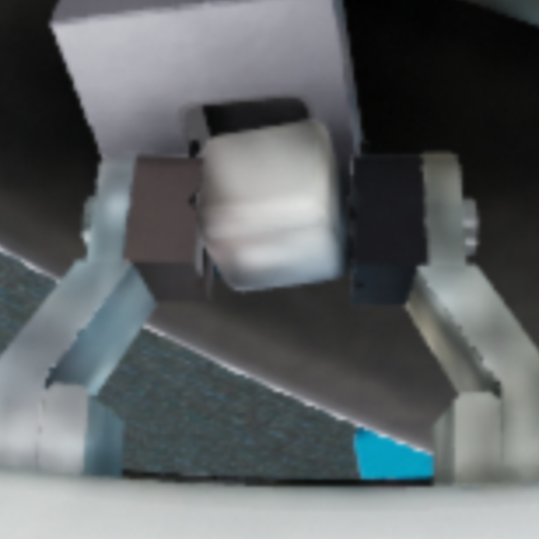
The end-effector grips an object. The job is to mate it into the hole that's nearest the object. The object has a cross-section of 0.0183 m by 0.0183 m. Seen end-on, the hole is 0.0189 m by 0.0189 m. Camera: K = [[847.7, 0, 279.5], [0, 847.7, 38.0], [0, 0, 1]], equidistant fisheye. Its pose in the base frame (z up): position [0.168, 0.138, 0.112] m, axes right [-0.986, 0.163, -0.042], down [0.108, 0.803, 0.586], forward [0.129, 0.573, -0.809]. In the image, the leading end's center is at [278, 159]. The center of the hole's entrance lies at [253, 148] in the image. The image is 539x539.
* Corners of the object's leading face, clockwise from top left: [203, 131], [322, 110], [348, 185], [238, 202]
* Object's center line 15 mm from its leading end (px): [274, 239]
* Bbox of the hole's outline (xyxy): [179, 95, 322, 194]
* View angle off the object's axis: 48 degrees
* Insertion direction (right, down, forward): [0.04, -0.59, 0.81]
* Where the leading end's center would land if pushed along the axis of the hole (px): [279, 139]
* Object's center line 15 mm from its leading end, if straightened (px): [273, 235]
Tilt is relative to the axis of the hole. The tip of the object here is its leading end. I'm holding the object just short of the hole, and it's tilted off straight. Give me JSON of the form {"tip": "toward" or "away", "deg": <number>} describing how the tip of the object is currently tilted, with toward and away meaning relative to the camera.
{"tip": "toward", "deg": 4}
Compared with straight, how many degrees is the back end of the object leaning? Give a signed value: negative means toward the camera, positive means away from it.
+4°
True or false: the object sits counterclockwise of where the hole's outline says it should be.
True.
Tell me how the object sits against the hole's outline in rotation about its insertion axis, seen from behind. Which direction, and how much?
Counterclockwise, 6 degrees
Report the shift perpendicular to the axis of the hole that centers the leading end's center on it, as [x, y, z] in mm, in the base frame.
[4.3, 1.2, 0.0]
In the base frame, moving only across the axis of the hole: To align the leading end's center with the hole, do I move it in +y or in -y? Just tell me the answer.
+y
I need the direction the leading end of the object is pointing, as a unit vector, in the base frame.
[0.00, -0.07, -1.00]
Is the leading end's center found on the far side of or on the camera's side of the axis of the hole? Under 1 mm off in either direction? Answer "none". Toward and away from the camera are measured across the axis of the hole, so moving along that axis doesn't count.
Camera's side
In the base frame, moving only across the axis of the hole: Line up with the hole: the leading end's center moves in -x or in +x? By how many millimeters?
+x, 4 mm
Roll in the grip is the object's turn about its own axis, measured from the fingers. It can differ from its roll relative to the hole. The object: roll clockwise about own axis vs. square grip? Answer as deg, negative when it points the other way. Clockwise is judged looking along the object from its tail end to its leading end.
-14
